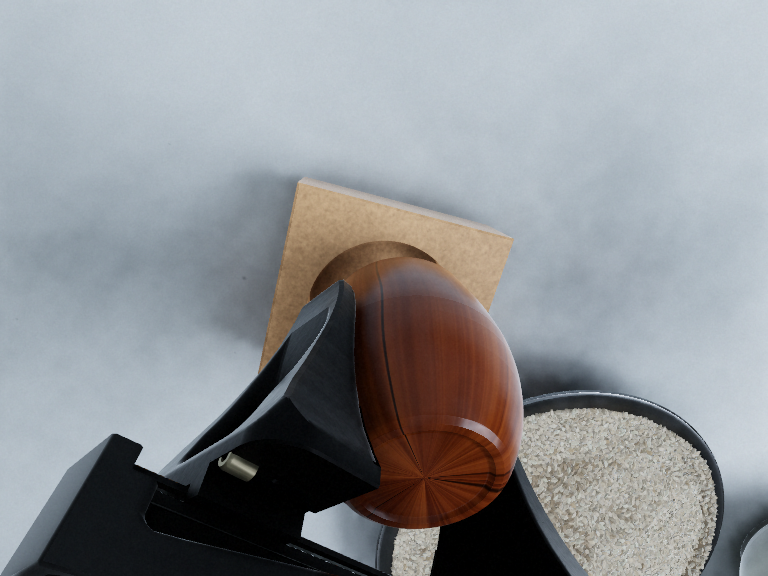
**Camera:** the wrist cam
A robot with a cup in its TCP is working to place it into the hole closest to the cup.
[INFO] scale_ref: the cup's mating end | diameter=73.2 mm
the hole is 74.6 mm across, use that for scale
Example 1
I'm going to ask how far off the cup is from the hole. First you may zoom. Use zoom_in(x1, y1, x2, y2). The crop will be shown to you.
zoom_in(240, 146, 670, 576)
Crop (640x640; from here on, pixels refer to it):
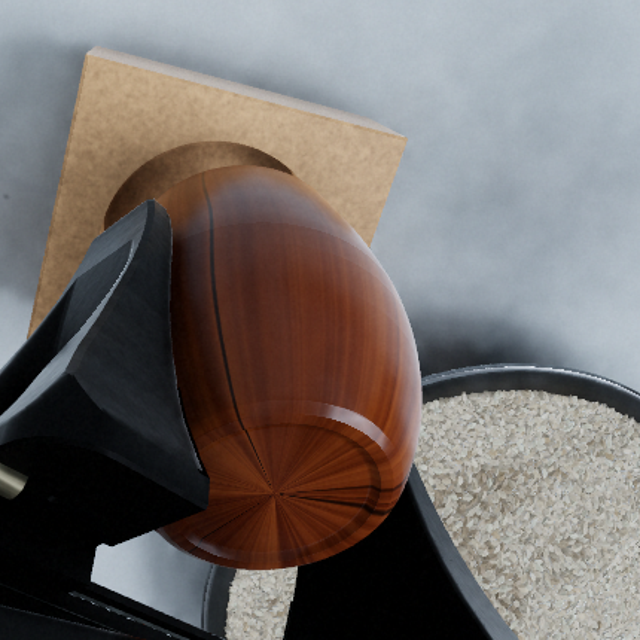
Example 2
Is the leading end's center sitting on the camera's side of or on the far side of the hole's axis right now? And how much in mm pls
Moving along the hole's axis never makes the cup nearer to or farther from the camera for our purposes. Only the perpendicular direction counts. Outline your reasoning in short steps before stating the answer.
Leading end at (237, 258), hole at (212, 251)
Gap along the axis ≈ 20.9 mm
Pushed straight in, it lands at (229, 235)
Its miss has a component of 10.2 px towards the camera
Scale that way ≈ 2.82 px/mm
Offset = 10.2 / 2.82 = 3.6 mm
Answer: 3.6 mm to the camera's side
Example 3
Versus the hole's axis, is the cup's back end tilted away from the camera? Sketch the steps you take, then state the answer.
If it were straight, the cup would be seen about 23° from end-on
It's seen about 34° from end-on
Its back end leans 34 - 23 = 11° away from the camera, so its leading end points towards the camera
Answer: yes
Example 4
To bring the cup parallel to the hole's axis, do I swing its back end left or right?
right
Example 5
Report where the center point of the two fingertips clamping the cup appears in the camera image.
(252, 326)
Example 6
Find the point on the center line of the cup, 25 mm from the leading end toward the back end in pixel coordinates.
(245, 311)
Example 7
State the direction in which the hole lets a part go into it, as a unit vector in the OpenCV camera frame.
[-0.10, -0.30, 0.95]
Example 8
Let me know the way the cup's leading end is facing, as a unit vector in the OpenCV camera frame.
[-0.06, -0.50, 0.87]
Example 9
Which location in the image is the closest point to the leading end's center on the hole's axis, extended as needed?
(218, 276)
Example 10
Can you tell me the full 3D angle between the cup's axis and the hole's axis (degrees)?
13
